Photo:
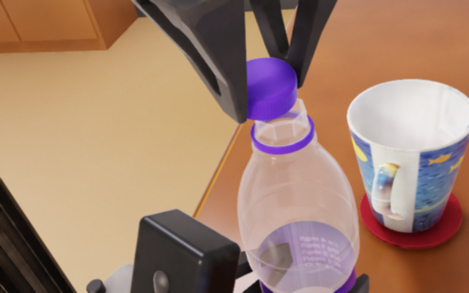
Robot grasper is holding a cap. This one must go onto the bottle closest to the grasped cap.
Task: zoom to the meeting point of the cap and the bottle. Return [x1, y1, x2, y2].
[190, 40, 340, 190]
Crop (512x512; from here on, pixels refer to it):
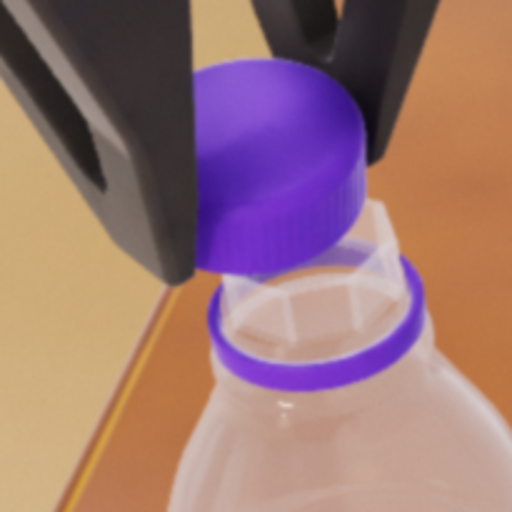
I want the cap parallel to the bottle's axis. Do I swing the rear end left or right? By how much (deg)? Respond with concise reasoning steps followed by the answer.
Lower end at (252, 194)
10 mm back along its center line: (244, 136)
If it were straight, that would be at (240, 129)
The difference has a component of 3.2 px right
At about 7.92 px/mm, that's 3.2 / 7.92 = 0.4 mm
Its rear end leans asin(0.4 / 10) = 2° that way, so its lower end points left
So: 2° left
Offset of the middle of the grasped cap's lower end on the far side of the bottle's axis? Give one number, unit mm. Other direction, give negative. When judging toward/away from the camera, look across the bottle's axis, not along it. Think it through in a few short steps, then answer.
Lower end at (252, 194), bottle at (304, 239)
Gap along the axis ≈ 5.2 mm
Pushed straight on, it lands at (258, 227)
Its miss has a component of 20.4 px to the far side
Scale that way ≈ 4.33 px/mm
Offset = 20.4 / 4.33 = 4.7 mm
So: +4.7
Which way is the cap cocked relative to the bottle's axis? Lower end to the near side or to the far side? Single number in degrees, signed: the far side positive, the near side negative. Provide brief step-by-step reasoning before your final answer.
Lower end at (252, 194)
10 mm back along its center line: (244, 136)
If it were straight, that would be at (240, 129)
The difference has a component of 7.0 px to the near side
At about 4.1 px/mm, that's 7.0 / 4.1 = 1.7 mm
Its rear end leans asin(1.7 / 10) = 10° that way, so its lower end points to the far side
So: +10
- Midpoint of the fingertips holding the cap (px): (251, 205)
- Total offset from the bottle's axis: 7.3 mm
